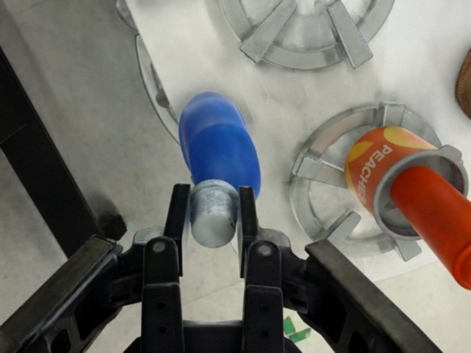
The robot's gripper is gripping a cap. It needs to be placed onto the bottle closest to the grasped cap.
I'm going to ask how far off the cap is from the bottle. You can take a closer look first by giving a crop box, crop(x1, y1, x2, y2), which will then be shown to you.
crop(140, 130, 280, 270)
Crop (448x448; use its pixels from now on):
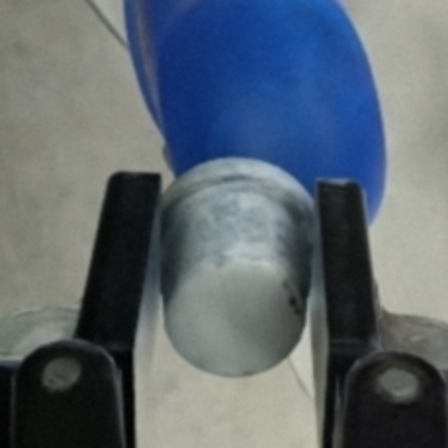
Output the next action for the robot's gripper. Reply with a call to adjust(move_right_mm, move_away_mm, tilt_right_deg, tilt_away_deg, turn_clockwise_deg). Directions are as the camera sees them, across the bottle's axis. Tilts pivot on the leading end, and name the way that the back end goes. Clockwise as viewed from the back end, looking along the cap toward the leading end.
adjust(10.6, 8.0, 7, -4, 0)
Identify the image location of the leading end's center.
(235, 233)
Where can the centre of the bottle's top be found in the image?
(292, 189)
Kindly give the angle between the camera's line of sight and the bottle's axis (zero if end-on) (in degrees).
22°
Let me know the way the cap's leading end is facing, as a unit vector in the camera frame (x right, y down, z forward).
[-0.04, -0.42, 0.91]
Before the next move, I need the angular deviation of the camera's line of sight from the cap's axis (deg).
28°
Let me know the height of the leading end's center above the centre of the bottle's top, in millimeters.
30 mm
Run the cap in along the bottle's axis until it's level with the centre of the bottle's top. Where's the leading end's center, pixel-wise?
(219, 164)
